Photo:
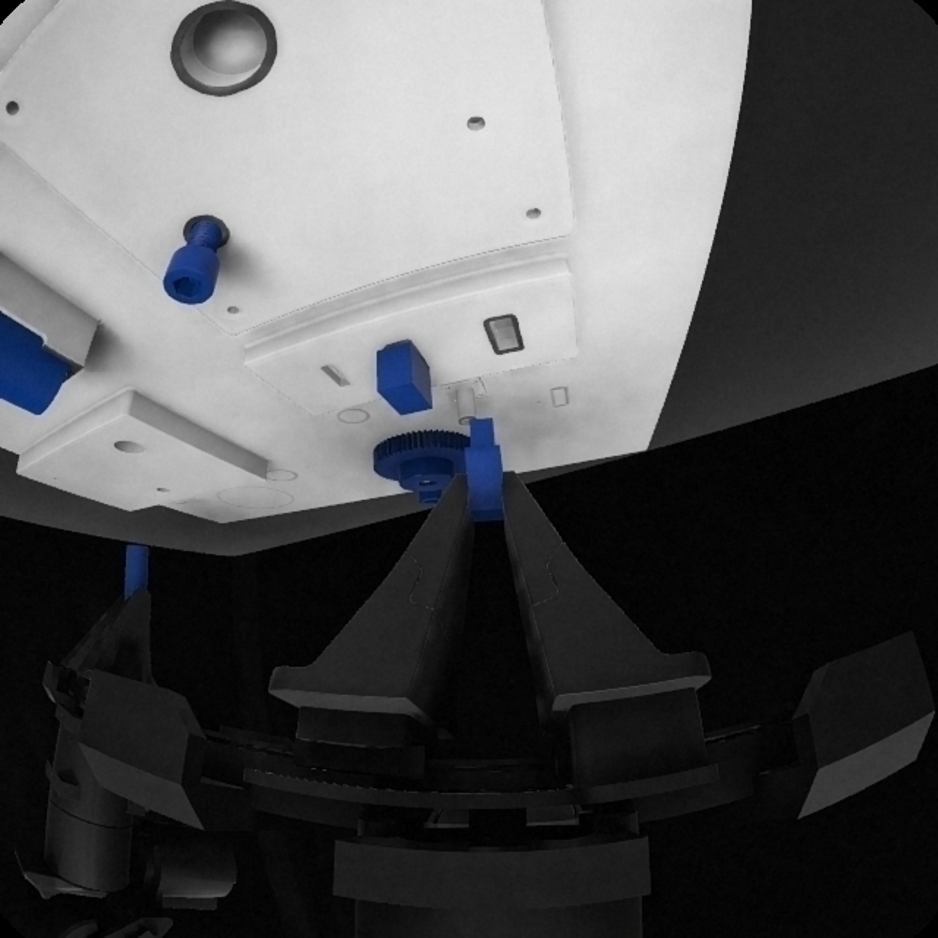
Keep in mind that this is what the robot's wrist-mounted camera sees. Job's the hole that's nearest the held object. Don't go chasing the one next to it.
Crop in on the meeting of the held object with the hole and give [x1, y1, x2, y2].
[290, 220, 610, 540]
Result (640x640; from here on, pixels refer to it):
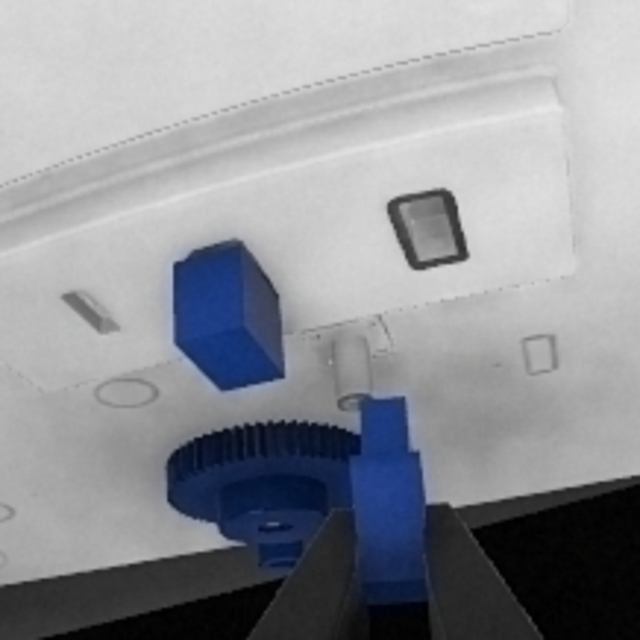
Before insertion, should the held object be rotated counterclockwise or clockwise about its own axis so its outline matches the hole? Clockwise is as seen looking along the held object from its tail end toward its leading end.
counterclockwise
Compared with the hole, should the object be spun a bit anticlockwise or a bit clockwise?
anticlockwise
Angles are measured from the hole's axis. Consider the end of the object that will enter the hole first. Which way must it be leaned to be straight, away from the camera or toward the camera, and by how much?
Toward the camera, 6.9°
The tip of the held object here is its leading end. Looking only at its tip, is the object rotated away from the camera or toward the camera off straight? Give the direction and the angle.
Away from the camera, 6.9°
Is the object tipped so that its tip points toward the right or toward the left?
Its tip points toward the right.
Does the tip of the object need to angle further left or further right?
Further left
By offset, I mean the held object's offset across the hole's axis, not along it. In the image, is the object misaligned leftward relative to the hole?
Yes
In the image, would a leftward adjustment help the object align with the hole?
No
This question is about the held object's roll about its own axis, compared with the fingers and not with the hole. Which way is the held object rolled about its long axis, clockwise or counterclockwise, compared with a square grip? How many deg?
counterclockwise, 0.6 degrees
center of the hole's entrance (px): [430, 232]
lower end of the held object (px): [387, 429]
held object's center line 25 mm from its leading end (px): [395, 582]
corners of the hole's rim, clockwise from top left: [397, 204], [441, 194], [459, 257], [419, 265]
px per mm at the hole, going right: 5.8
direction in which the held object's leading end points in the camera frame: [-0.03, -0.90, 0.43]
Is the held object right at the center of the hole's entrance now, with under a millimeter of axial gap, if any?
no
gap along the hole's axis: 36 mm
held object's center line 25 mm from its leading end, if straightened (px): [407, 587]
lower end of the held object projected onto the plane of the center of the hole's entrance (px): [363, 238]
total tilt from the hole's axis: 7.6 degrees
